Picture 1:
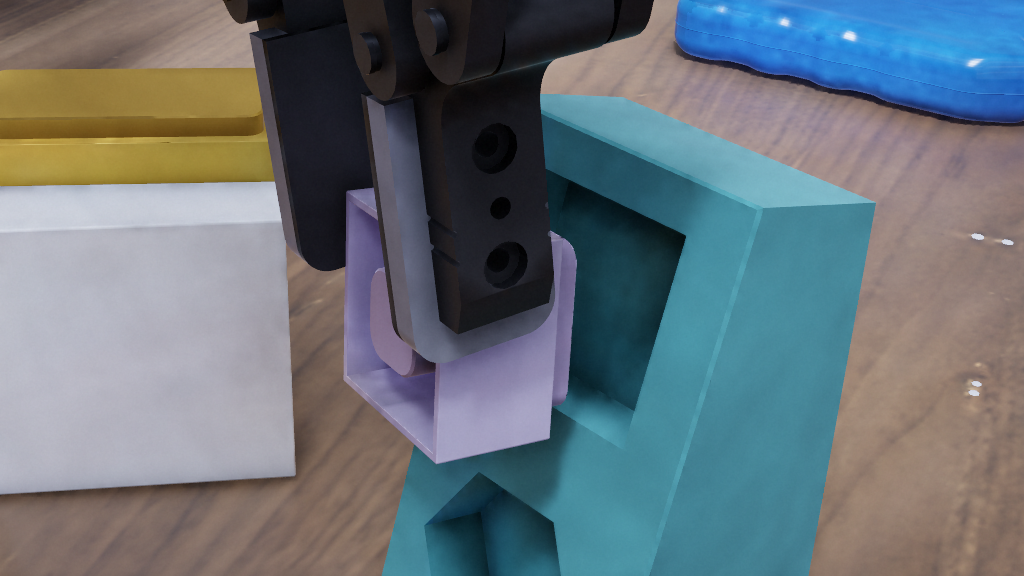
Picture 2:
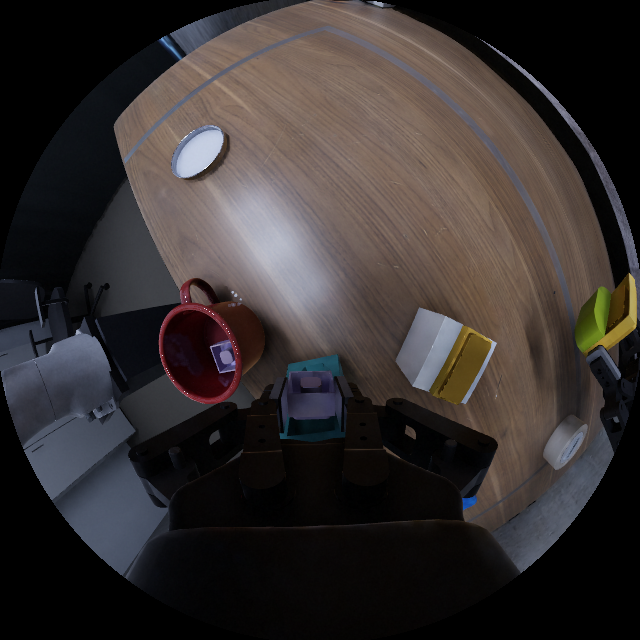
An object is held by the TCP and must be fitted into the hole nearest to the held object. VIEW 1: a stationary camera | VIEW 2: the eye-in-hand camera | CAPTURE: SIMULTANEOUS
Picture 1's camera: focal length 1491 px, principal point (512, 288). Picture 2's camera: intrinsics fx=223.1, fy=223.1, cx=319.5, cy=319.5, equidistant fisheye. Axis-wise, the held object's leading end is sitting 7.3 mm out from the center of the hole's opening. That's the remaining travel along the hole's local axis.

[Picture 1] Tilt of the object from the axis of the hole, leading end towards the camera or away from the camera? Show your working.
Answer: If it were straight, the object would be seen about 43° from end-on
It's seen about 60° from end-on
Its tail end leans 60 - 43 = 17° away from the camera, so its leading end points towards the camera
So: towards

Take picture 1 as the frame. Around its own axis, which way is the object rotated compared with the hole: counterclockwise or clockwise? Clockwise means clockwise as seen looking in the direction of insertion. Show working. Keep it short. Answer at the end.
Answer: Across its leading end, its midline runs from (522, 378) to (532, 218)
Matched to the hole, that would run from (518, 375) to (535, 221)
So it's rolled about 5° counterclockwise
So: counterclockwise

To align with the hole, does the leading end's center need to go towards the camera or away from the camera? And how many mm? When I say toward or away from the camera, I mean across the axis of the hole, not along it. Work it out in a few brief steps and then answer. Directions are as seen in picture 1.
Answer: Picture 1: leading end at (527, 299), hole at (569, 299)
Picture 2: leading end at (311, 408), hole at (311, 415)
Let g be the gap along the axis, d the offset away from picture 1's camera, and s the offset downward in picture 1
s ≈ -0.6 mm
In picture 1 it looks 6.6 mm out along the axis: 0.66 g + 0.76 d = 6.6
In picture 2 it looks 2.4 mm across the axis (right is positive): 0.99 d - 0.13 s = 2.4
Solving: g = 7.3 mm, d = 2.3 mm
So: towards, 2.3 mm

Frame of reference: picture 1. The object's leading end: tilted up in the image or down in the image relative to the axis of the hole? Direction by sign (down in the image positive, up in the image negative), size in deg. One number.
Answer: -3

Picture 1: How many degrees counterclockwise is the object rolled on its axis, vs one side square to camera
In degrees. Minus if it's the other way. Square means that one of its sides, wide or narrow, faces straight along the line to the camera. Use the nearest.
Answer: -25
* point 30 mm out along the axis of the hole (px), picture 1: (433, 314)
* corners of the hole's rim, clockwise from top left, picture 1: (518, 155), (686, 235), (622, 449), (467, 355)
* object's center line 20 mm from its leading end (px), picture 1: (412, 319)
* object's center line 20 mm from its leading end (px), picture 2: (310, 386)
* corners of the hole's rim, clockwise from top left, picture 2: (291, 402), (333, 395), (334, 430), (286, 436)
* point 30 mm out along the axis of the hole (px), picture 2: (299, 388)
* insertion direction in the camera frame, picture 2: [0.25, 0.88, 0.41]
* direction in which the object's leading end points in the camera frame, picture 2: [0.01, 0.97, 0.25]
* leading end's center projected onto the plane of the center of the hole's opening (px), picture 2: (314, 414)
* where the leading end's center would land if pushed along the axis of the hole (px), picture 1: (558, 296)

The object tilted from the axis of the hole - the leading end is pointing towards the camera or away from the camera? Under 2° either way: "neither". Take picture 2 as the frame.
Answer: towards
